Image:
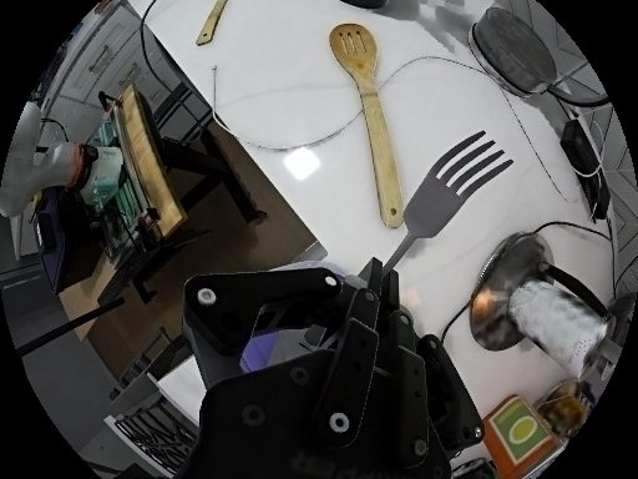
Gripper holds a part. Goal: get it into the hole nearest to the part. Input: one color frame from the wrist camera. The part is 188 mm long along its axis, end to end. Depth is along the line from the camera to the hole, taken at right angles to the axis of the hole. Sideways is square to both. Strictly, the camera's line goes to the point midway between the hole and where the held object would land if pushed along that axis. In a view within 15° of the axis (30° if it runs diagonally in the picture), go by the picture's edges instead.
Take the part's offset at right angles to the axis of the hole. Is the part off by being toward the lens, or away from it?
Away from the lens, 3.3 mm.

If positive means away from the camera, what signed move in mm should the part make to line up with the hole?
-3.3 mm

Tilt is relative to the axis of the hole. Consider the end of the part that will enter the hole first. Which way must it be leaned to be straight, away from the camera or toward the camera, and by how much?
Toward the camera, 22°

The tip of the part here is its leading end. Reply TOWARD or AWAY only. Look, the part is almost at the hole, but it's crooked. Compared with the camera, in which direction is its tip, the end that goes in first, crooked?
AWAY

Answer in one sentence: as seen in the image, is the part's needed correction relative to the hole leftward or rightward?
Its needed correction is rightward.

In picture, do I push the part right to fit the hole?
Yes
